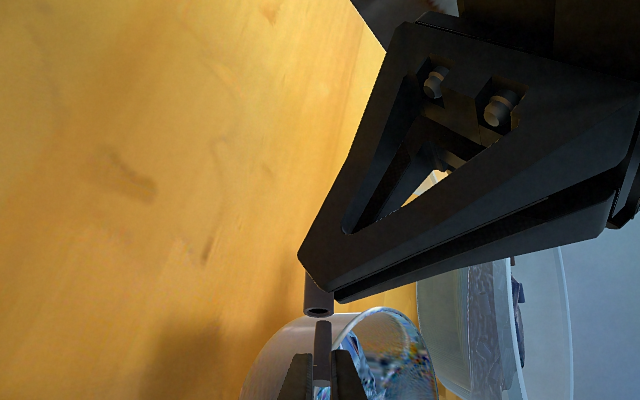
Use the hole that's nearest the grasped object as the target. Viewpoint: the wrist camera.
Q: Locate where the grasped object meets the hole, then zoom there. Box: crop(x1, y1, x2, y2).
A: crop(270, 260, 410, 400)
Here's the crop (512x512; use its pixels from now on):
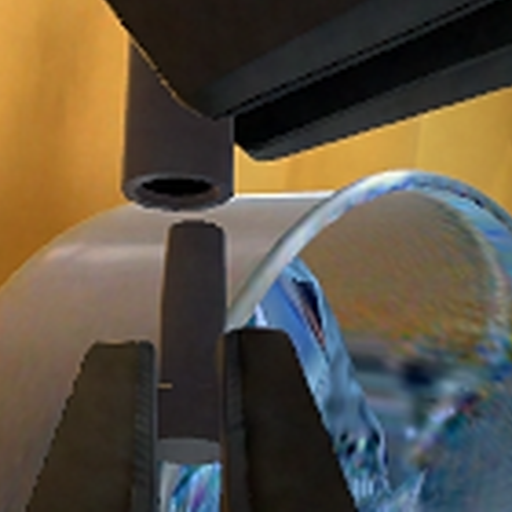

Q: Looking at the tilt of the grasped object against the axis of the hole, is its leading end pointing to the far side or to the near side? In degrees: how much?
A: Far side, 5 deg

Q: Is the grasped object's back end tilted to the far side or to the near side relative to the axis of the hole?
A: Near side

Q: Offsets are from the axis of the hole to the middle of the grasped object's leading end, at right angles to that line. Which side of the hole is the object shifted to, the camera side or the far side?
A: The far side, 6.0 mm.

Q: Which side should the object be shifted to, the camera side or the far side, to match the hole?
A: The camera side, 6.0 mm.

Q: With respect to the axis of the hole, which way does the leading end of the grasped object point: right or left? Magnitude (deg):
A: 0 deg
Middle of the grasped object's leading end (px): (196, 232)
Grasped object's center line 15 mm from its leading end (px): (187, 436)
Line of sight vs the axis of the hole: 70 deg
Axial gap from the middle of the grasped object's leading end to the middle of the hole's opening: 0.9 mm
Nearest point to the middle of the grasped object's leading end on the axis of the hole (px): (177, 204)
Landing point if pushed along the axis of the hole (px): (196, 220)
